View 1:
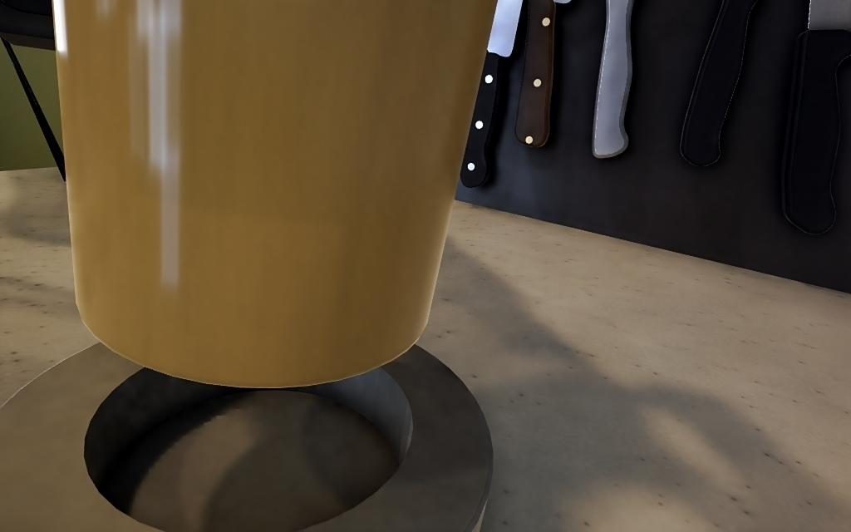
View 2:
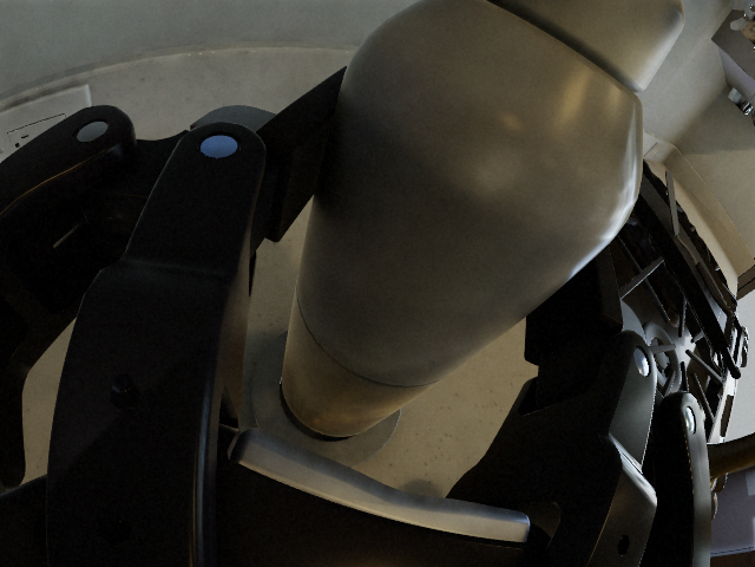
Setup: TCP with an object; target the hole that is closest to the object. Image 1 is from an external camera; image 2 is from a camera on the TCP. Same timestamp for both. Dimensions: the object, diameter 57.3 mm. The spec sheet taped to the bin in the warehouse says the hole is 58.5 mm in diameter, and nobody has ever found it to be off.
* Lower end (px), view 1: [271, 293]
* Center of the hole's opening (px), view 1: [265, 409]
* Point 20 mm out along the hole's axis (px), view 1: [268, 318]
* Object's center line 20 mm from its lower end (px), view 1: [280, 186]
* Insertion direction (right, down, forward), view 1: [-0.15, 0.93, 0.34]
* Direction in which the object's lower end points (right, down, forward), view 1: [-0.19, 0.91, 0.37]
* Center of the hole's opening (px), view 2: [329, 392]
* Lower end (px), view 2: [337, 382]
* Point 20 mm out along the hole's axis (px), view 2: [336, 383]
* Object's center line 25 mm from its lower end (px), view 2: [347, 366]
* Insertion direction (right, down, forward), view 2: [-0.31, 0.50, 0.81]
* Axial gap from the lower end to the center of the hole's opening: 24.6 mm
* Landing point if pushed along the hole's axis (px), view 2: [328, 392]
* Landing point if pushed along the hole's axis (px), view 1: [266, 407]

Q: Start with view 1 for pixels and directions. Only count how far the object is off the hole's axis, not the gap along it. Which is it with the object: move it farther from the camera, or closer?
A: Move it closer to the camera, 0.7 mm.

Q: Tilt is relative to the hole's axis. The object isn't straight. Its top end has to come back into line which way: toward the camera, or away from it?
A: away

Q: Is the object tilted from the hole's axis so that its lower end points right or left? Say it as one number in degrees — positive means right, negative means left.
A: -1.9

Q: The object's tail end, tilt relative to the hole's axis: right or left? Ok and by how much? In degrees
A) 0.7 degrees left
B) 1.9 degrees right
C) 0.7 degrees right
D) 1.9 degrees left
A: B

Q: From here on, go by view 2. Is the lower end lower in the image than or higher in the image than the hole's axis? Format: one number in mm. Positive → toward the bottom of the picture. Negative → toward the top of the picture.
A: 0.6

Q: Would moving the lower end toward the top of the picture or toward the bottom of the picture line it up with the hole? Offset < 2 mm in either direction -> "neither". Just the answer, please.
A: neither
